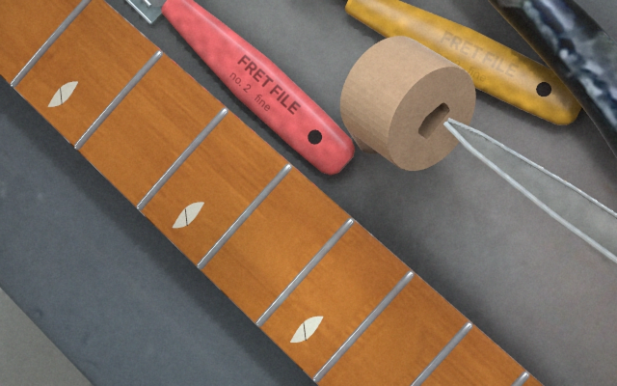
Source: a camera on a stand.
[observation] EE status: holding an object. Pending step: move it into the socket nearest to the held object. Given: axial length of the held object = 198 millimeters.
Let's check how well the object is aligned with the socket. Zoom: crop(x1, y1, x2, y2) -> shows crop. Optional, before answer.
crop(340, 20, 540, 220)
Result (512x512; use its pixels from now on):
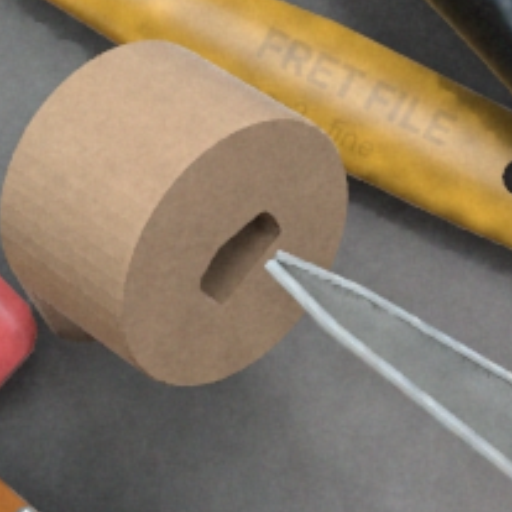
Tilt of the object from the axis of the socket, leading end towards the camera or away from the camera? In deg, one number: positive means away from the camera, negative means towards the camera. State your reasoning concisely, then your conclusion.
Leading end at (272, 260)
30 mm back along its center line: (477, 400)
If it were straight, that would be at (469, 388)
The difference has a component of 13.6 px away from the camera
At about 5.27 px/mm, that's 13.6 / 5.27 = 2.6 mm
Its tail end leans asin(2.6 / 30) = 5° that way, so its leading end points towards the camera
So: -5
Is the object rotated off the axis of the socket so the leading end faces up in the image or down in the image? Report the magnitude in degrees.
up, 1°
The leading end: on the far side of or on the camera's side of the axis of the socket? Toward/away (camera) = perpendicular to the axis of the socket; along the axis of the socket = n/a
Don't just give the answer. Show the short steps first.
Leading end at (272, 260), socket at (237, 255)
Gap along the axis ≈ 8.7 mm
Pushed straight in, it lands at (220, 226)
Its miss has a component of 30.3 px towards the camera
Scale that way ≈ 5.53 px/mm
Offset = 30.3 / 5.53 = 5.5 mm
So: camera's side
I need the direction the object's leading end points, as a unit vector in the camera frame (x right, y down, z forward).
[-0.61, -0.52, 0.59]
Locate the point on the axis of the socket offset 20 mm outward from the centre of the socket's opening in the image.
(359, 335)
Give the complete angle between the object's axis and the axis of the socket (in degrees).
5°
